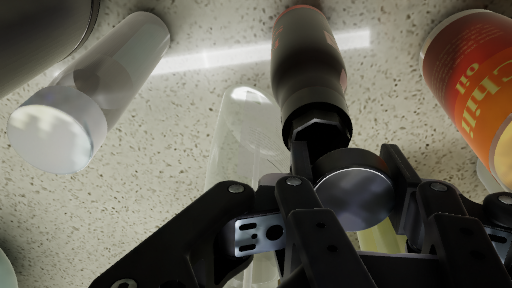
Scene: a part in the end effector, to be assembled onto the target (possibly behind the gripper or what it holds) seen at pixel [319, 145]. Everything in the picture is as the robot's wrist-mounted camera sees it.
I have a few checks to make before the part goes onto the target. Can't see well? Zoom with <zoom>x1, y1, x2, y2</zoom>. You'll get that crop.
<zoom>250, 60, 440, 250</zoom>
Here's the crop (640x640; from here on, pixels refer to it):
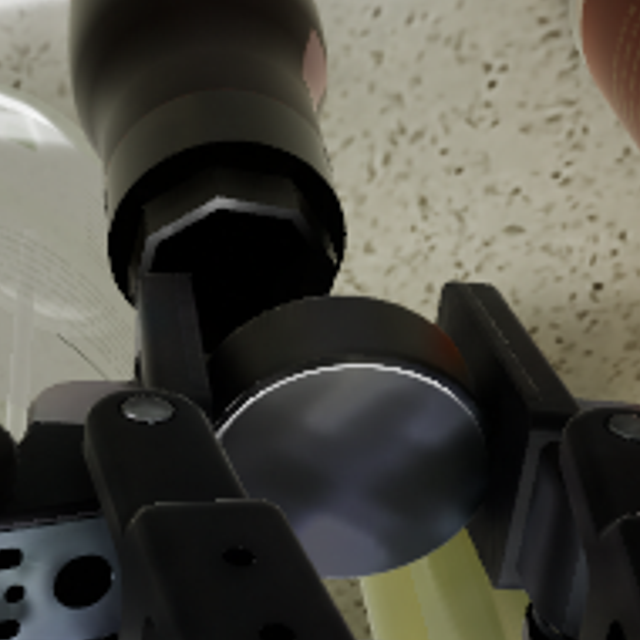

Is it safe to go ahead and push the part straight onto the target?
No. Shift the part 8.5 mm left and 5.0 mm towards the camera. Then push it straight on.

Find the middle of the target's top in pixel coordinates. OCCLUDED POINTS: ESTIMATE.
(232, 286)

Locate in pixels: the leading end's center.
(328, 407)

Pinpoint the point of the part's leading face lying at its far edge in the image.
(347, 509)

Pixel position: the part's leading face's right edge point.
(470, 381)

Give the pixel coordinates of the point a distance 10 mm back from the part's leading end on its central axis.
(341, 461)

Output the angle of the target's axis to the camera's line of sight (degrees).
34°

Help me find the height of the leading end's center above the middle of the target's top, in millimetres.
21.5 mm

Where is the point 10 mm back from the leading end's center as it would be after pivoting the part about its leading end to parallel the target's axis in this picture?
(342, 463)

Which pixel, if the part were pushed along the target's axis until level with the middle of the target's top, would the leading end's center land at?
(303, 304)
